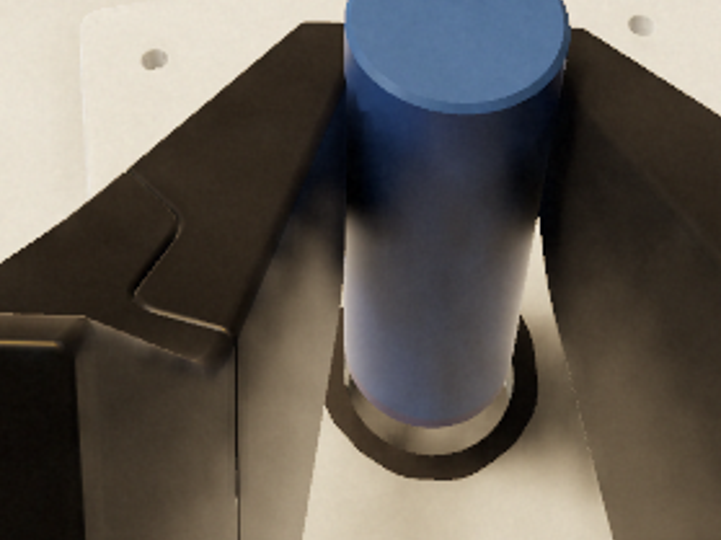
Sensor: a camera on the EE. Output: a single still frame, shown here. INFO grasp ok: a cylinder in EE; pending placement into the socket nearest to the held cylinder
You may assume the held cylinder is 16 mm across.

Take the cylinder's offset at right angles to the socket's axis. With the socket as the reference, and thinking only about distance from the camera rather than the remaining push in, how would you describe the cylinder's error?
Closer to the camera than the target
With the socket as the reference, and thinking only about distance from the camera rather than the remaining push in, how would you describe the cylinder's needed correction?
Further from the camera
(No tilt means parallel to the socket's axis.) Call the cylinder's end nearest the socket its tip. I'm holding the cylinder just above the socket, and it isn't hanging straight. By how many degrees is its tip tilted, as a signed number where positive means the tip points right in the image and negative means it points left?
-1.6°
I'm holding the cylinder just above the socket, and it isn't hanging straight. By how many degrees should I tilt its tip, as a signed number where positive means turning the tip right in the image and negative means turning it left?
1.6°
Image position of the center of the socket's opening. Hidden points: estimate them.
(428, 367)
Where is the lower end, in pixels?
(427, 345)
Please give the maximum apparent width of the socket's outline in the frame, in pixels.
173 px
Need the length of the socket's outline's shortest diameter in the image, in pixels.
164 px
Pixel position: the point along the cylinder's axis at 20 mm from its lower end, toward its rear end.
(437, 233)
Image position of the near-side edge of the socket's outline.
(425, 455)
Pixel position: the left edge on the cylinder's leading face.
(344, 337)
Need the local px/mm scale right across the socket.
9.9
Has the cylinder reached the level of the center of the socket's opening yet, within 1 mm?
No
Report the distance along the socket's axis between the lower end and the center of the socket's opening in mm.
7.9 mm
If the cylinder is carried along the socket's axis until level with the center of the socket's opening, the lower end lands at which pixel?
(426, 382)
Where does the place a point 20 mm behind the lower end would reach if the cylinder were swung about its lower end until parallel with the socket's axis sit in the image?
(430, 233)
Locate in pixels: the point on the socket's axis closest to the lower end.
(429, 329)
